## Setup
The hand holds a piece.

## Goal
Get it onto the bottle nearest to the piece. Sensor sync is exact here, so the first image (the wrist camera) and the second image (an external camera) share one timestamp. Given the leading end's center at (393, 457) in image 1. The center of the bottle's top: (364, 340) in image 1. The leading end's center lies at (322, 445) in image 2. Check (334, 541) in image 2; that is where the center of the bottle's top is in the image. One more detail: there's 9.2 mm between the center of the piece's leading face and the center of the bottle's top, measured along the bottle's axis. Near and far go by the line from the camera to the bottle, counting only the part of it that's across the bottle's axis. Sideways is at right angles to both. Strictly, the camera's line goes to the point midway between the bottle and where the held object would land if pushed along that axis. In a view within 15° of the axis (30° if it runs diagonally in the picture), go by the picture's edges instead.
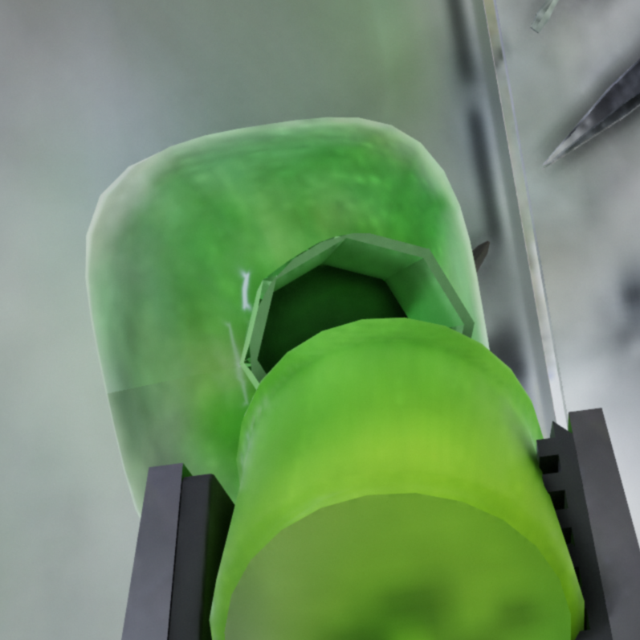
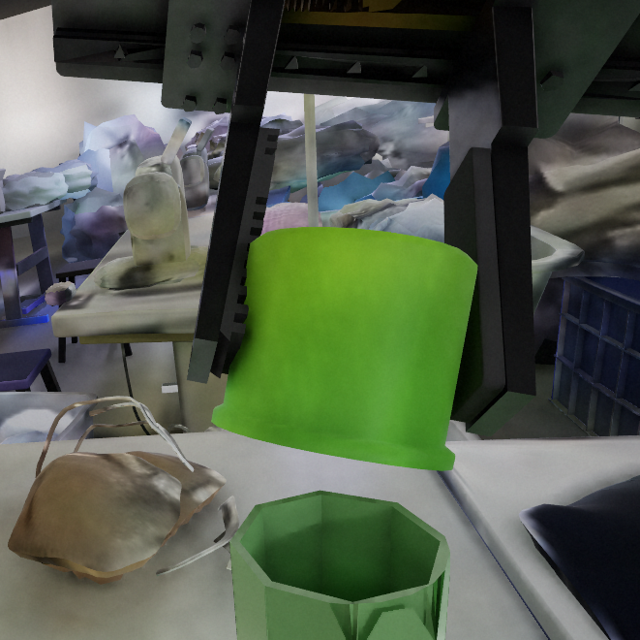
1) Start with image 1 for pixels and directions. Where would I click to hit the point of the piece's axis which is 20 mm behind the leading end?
(385, 546)

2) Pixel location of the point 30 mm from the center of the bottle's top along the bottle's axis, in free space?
(414, 332)

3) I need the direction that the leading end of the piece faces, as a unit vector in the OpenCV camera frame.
[-0.06, -0.32, 0.95]

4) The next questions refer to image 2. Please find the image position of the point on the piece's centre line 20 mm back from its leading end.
(351, 328)

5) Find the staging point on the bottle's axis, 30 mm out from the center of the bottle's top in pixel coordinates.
(331, 356)

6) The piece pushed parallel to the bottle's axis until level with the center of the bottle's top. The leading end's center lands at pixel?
(323, 492)

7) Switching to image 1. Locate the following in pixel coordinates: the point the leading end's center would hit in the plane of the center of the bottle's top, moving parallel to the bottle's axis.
(380, 450)

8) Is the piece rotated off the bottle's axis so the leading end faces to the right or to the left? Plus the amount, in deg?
right, 13°

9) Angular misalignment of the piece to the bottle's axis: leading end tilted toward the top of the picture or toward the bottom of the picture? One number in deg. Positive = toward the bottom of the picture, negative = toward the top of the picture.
-21

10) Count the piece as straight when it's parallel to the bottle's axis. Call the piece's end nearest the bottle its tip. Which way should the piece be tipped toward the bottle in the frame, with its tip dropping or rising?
dropping

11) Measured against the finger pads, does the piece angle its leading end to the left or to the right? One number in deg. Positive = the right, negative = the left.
0

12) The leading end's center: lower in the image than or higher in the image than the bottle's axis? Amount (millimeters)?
lower, 14.6 mm

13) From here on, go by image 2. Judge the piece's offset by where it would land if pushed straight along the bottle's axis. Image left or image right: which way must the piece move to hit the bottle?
Image right

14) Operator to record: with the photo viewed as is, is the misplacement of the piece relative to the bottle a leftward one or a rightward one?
Leftward
